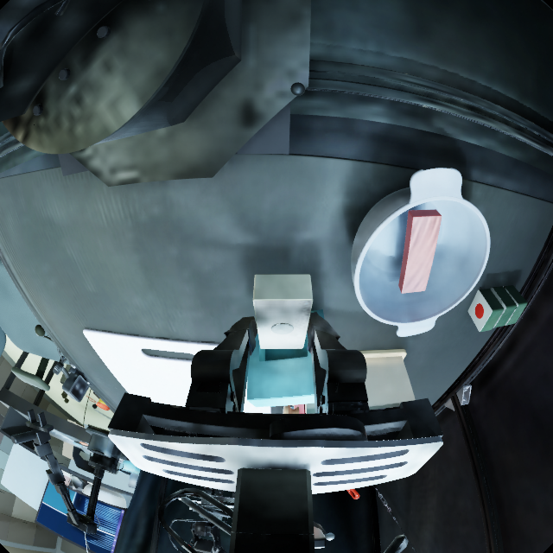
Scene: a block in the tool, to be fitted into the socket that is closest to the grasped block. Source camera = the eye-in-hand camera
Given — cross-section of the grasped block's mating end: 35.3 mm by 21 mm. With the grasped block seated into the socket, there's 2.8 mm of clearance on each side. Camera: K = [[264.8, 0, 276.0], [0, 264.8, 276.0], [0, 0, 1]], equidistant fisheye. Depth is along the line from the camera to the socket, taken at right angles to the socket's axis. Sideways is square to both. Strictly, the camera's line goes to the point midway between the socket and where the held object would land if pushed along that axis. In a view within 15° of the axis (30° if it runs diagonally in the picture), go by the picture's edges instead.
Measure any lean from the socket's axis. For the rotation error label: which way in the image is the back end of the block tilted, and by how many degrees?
Right, 11°

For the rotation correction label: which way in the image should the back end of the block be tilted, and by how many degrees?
Left, 11°

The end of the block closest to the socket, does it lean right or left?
It leans left.

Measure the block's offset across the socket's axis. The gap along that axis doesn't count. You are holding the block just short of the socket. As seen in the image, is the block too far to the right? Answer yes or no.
Yes

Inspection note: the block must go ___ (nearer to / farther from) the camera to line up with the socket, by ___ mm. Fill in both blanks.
Nearer to, 3.0 mm

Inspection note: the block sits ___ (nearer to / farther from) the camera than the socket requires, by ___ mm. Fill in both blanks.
Farther from, 3.0 mm
